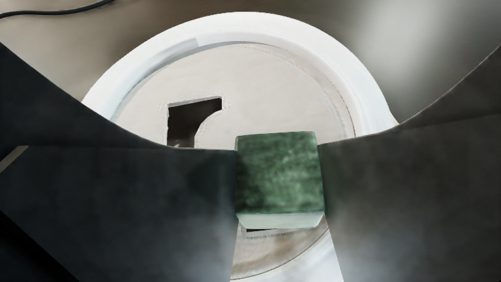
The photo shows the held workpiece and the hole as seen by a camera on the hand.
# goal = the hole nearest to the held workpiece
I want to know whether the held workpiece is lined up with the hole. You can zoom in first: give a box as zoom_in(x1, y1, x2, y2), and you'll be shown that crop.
zoom_in(200, 102, 380, 282)
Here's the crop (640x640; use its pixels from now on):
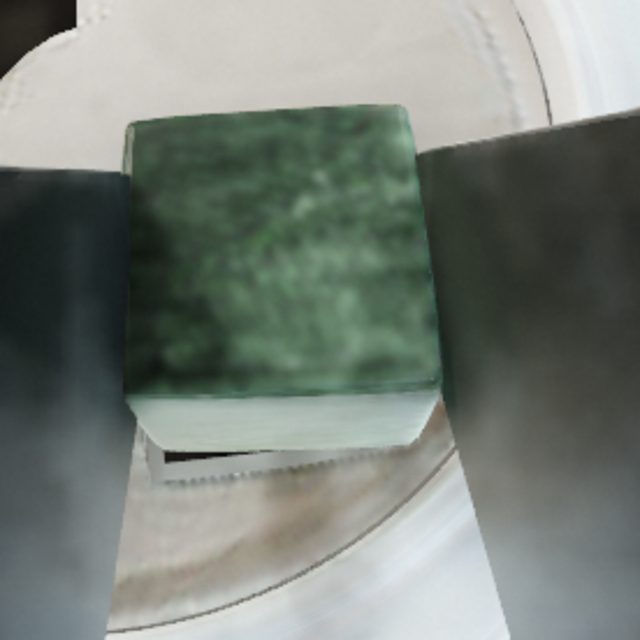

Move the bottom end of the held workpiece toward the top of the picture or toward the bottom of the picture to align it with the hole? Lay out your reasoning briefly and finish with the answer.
Lower end at [279, 327], hole at [265, 338]
Gap along the axis ≈ 16.9 mm
Pushed straight in, it lands at [281, 359]
Its miss has a component of 20.9 px toward the bottom of the picture
Scale that way ≈ 7.21 px/mm
Offset = 20.9 / 7.21 = 2.9 mm
Answer: Up

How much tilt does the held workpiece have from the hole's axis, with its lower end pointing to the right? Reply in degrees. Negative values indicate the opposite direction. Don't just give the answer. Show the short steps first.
Lower end at [279, 327]
20 mm back along its center line: [274, 272]
If it were straight, that would be at [277, 276]
The difference has a component of 2.9 px to the left
At about 9.67 px/mm, that's 2.9 / 9.67 = 0.3 mm
Its rear end leans asin(0.3 / 20) = 1° that way, so its lower end points to the right
Answer: 1

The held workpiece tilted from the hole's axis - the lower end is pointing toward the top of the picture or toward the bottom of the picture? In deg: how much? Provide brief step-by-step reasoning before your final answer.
Lower end at [279, 327]
20 mm back along its center line: [274, 272]
If it were straight, that would be at [277, 276]
The difference has a component of 4.3 px toward the top of the picture
At about 9.25 px/mm, that's 4.3 / 9.25 = 0.5 mm
Its rear end leans asin(0.5 / 20) = 1° that way, so its lower end points toward the bottom of the picture
Answer: Down, 1 deg

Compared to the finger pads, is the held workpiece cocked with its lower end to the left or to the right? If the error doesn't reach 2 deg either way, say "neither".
neither

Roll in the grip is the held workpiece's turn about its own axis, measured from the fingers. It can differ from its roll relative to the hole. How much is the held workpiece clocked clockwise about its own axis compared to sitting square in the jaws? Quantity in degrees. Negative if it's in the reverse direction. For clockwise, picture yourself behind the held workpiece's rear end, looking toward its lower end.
1

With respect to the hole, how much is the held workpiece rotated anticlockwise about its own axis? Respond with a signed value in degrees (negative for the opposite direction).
-8

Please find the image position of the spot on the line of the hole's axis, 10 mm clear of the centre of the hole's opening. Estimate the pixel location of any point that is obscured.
[262, 319]

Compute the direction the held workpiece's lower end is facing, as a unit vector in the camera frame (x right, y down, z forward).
[0.12, 0.45, 0.88]

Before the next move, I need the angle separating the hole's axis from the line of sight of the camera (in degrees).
14 deg

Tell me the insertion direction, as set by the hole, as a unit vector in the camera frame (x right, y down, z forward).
[0.11, 0.43, 0.90]

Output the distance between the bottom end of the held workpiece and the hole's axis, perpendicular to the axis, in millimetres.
3.6 mm
